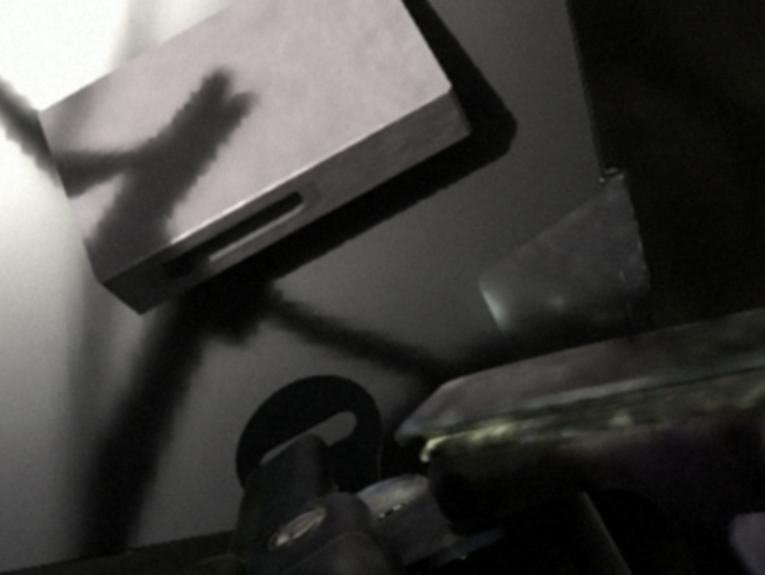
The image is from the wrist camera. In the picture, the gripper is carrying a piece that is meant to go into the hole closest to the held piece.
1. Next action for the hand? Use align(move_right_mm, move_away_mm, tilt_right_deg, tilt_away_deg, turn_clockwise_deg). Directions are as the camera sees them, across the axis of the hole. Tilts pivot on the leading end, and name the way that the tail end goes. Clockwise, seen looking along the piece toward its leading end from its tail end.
align(1.5, 13.0, 1, 15, -2)
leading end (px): (286,386)
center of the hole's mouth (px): (233,237)
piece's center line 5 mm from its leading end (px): (297,413)
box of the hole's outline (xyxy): [157, 192, 306, 279]
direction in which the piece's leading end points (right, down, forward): [-0.32, -0.59, 0.74]
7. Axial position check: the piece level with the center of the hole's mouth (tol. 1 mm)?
no
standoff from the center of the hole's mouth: 33.1 mm
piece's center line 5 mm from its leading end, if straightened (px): (299,417)
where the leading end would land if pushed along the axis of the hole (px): (207,202)
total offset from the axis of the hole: 13.1 mm
